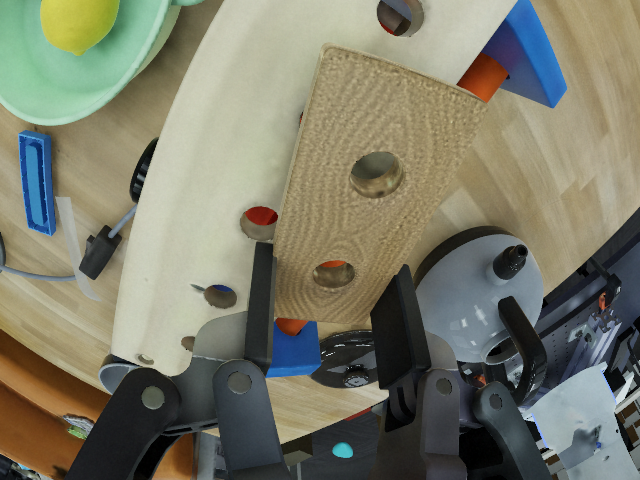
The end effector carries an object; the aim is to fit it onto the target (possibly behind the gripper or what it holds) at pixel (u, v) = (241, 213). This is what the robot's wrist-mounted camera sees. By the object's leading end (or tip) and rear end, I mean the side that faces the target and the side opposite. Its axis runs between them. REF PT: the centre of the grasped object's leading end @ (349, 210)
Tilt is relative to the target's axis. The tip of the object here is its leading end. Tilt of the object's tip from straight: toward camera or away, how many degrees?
Toward, 7°

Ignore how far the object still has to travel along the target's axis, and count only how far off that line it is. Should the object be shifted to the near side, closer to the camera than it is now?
No

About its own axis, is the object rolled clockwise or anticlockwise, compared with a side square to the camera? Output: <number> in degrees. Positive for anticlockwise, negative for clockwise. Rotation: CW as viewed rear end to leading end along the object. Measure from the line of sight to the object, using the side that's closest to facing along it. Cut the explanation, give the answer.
-28

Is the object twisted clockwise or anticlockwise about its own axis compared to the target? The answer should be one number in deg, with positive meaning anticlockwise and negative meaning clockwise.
18

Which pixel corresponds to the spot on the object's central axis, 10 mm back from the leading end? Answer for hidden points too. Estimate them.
(353, 232)

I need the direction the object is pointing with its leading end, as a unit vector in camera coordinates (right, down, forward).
[-0.06, -0.67, 0.74]

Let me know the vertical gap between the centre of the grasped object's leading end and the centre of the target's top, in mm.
11.0 mm

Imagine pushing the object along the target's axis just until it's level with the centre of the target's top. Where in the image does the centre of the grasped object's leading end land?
(343, 193)

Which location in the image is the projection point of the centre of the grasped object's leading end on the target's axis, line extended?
(236, 231)
